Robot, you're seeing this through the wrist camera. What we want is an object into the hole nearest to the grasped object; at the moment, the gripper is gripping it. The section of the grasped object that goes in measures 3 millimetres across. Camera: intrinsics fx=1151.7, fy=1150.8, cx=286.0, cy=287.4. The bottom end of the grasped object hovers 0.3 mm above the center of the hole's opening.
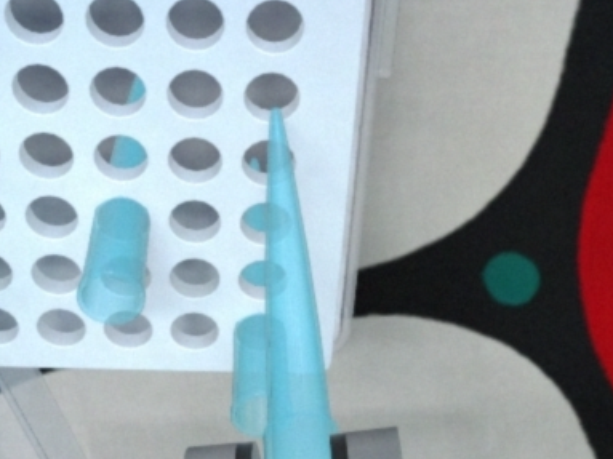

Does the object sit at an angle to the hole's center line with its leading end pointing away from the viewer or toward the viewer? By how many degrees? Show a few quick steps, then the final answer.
If it were straight, the object would be seen about 28° from end-on
It's seen about 43° from end-on
Its rear end leans 43 - 28 = 15° away from the viewer, so its leading end points toward the viewer
So: Toward, 15°
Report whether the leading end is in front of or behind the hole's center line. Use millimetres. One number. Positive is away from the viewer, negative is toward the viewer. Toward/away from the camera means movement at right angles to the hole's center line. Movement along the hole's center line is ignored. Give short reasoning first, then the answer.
Leading end at (275, 110), hole at (271, 98)
Gap along the axis ≈ 0.3 mm
Pushed straight in, it lands at (275, 109)
Its miss has a component of 11.3 px away from the viewer
Scale that way ≈ 6.44 px/mm
Offset = 11.3 / 6.44 = 1.8 mm
So: +1.8
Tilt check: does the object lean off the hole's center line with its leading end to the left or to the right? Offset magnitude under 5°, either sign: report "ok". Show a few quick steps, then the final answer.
Leading end at (275, 110)
50 mm back along its center line: (299, 417)
If it were straight, that would be at (281, 339)
The difference has a component of 16.5 px to the right
At about 9.22 px/mm, that's 16.5 / 9.22 = 1.8 mm
Its rear end leans asin(1.8 / 50) = 2° that way, so its leading end points to the left
So: ok
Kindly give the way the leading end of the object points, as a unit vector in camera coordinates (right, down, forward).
[-0.06, -0.78, 0.62]
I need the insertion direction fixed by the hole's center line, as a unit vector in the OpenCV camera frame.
[-0.02, -0.60, 0.80]
